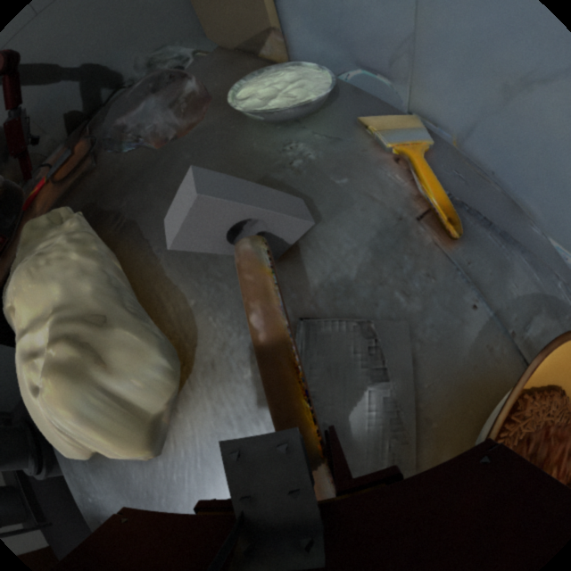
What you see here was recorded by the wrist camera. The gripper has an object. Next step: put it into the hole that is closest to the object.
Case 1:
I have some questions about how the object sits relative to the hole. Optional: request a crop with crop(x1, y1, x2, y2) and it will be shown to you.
crop(150, 170, 350, 370)
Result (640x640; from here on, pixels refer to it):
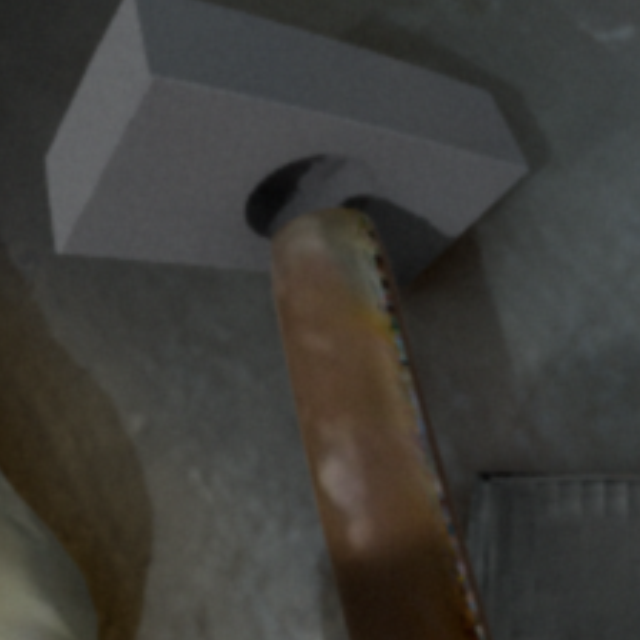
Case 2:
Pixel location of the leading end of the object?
(320, 231)
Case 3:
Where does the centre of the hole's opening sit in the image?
(311, 200)
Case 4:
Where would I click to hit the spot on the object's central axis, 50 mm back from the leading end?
(370, 430)
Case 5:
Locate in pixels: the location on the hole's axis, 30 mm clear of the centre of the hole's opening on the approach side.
(348, 306)
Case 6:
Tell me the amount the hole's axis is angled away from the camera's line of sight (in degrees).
55°
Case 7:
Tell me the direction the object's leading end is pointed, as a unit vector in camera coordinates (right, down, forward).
[-0.26, -0.90, 0.34]
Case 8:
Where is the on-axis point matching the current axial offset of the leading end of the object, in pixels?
(319, 222)
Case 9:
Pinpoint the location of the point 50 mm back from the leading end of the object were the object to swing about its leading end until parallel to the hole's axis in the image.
(387, 421)
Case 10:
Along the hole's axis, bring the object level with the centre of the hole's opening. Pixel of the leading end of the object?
(313, 208)
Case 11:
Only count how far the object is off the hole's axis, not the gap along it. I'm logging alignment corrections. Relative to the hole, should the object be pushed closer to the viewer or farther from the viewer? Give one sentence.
It should be pushed closer to the viewer.
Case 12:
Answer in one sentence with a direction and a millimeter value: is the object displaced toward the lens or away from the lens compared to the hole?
It is displaced 3.6 mm away from the lens.
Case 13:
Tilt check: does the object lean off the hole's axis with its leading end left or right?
Right
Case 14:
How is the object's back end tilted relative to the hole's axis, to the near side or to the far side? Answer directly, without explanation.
Far side
